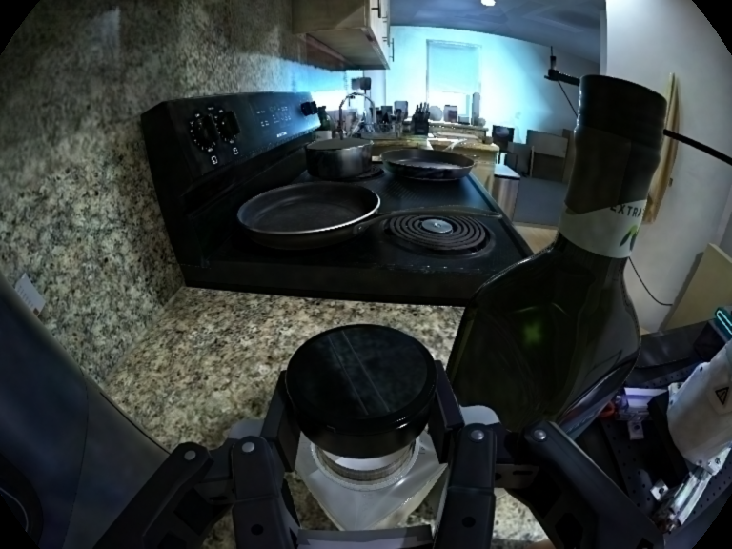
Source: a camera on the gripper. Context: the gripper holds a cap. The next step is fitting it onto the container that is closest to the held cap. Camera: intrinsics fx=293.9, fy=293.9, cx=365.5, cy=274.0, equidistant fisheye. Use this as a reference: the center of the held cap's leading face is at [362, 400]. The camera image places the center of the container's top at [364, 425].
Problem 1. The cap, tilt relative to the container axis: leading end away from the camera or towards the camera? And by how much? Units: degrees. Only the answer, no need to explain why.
Towards, 8°

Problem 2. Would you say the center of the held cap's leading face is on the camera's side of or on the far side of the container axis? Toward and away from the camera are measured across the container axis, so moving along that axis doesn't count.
Camera's side

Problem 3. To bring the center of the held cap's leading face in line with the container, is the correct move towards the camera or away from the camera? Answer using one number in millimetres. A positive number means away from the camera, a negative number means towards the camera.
0.9

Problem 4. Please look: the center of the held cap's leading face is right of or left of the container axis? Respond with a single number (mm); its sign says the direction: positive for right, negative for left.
-0.2

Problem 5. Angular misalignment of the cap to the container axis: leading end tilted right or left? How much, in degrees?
0°
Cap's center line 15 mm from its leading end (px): [361, 374]
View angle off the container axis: 27°
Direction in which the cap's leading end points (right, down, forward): [0.02, 0.90, 0.44]
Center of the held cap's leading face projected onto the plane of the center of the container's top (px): [363, 426]
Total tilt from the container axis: 8°
